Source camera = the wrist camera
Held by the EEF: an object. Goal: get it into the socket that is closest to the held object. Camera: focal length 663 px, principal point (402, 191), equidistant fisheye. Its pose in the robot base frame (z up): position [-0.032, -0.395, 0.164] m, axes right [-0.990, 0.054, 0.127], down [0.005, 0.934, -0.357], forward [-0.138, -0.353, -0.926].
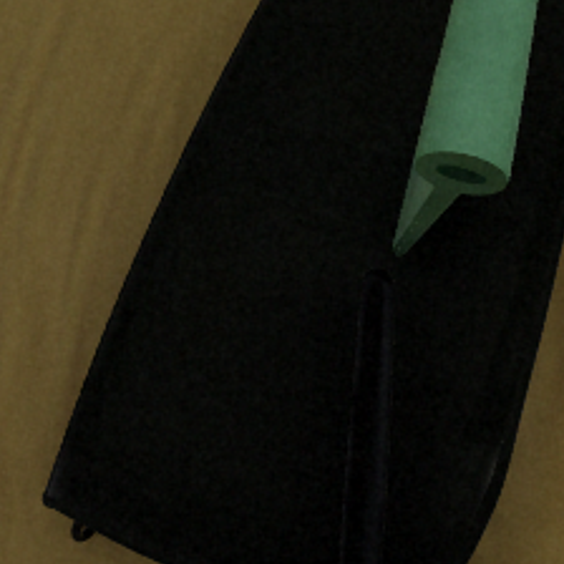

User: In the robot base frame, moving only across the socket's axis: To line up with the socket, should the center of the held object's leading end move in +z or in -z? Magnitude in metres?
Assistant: +z, 0.0109 m

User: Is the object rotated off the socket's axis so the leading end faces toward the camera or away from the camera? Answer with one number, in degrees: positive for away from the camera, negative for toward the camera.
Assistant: -17

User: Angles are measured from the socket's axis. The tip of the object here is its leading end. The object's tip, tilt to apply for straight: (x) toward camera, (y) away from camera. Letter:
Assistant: y

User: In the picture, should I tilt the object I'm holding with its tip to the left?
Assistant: No

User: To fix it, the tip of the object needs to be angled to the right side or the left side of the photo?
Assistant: It needs to be angled to the right side.

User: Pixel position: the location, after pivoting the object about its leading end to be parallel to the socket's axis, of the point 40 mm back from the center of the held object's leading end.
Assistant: (312, 537)

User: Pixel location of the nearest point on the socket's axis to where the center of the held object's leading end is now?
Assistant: (442, 262)

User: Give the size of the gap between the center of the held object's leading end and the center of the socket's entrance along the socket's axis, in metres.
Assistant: 0.0129 m

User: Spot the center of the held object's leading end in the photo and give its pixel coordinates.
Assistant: (378, 268)

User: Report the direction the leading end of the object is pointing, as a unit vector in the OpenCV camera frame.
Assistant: [0.07, -0.99, 0.10]

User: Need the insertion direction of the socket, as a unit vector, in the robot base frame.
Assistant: [-0.28, -0.96, 0.00]

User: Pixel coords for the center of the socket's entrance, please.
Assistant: (460, 174)

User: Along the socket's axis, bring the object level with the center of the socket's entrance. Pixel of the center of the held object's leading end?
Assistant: (398, 189)

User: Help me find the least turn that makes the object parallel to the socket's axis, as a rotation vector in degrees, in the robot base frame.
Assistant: [15, -4, -10]

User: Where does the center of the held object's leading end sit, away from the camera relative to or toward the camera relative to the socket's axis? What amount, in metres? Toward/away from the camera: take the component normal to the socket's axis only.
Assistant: Away, 0.0103 m

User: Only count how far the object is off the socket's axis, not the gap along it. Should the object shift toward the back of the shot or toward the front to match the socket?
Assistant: Toward the front

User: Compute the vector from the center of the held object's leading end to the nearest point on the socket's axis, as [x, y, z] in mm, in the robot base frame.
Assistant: [-7.3, 2.1, 10.9]

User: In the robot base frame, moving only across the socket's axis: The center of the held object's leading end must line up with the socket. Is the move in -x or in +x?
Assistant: -x
